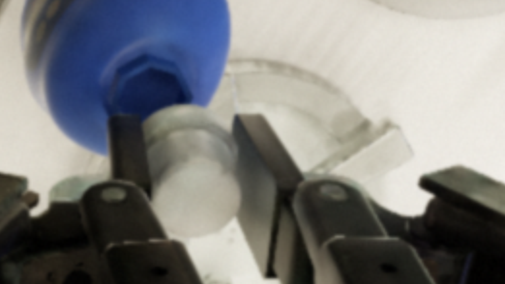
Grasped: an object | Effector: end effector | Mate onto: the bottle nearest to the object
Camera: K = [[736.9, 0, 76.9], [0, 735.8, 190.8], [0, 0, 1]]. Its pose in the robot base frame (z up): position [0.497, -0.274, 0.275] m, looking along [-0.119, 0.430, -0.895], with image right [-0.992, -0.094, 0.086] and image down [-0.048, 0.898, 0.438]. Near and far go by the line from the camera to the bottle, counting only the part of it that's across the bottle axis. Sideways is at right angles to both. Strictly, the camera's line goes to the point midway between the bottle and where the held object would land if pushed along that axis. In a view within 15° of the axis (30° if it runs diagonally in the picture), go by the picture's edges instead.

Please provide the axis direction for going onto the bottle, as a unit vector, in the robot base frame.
[0.00, 0.00, -1.00]

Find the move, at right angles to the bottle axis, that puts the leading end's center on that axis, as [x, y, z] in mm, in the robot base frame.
[7.7, -10.0, 0.0]

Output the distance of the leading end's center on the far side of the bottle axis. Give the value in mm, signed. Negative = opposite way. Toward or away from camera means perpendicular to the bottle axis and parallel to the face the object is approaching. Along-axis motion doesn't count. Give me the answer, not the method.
12.6

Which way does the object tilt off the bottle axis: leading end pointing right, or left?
right

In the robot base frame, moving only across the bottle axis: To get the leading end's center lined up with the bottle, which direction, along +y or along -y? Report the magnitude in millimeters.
-y, 10.0 mm

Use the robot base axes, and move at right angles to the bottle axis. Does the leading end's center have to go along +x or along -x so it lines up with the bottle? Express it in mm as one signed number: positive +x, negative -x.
7.7
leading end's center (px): [181, 149]
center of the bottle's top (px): [151, 101]
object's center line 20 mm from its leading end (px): [194, 194]
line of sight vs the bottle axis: 22 deg
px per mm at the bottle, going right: 4.3
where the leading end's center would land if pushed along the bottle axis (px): [177, 142]
